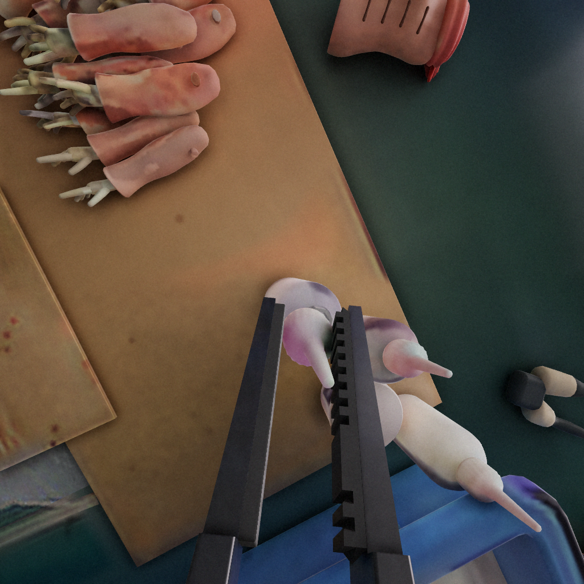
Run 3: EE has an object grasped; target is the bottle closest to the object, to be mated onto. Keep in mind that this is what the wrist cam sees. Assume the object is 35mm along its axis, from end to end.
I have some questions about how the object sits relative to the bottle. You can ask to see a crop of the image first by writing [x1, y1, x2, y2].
[210, 280, 360, 430]
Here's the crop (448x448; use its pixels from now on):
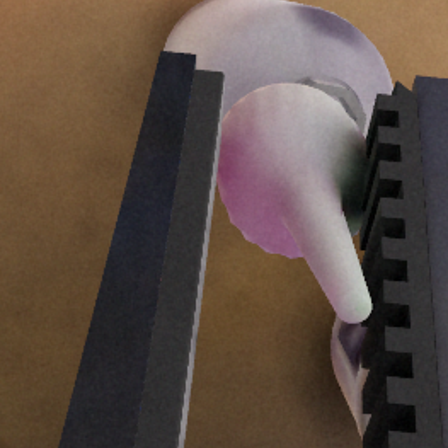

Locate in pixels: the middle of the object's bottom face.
[284, 151]

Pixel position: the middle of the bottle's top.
[324, 125]

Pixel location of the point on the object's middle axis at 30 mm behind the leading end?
[336, 277]

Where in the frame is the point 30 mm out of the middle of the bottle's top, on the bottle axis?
[374, 168]

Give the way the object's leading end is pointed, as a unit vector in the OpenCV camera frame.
[-0.10, -0.21, 0.97]

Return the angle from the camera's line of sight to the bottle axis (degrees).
14°

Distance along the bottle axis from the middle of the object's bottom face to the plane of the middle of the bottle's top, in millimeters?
Unclear from nearly end-on: about 22 to 36 mm. A look from the side would help.

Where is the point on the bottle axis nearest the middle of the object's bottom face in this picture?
[370, 165]

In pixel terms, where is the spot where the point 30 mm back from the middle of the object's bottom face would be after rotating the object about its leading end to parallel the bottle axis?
[338, 221]

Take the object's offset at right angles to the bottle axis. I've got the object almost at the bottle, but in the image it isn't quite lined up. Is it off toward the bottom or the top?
top

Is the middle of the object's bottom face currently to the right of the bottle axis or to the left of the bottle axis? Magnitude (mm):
Left, 10 mm

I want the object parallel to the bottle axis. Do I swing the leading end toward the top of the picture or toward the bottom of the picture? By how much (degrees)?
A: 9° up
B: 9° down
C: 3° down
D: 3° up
B

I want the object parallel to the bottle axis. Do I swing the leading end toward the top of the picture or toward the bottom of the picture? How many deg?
Down, 9°
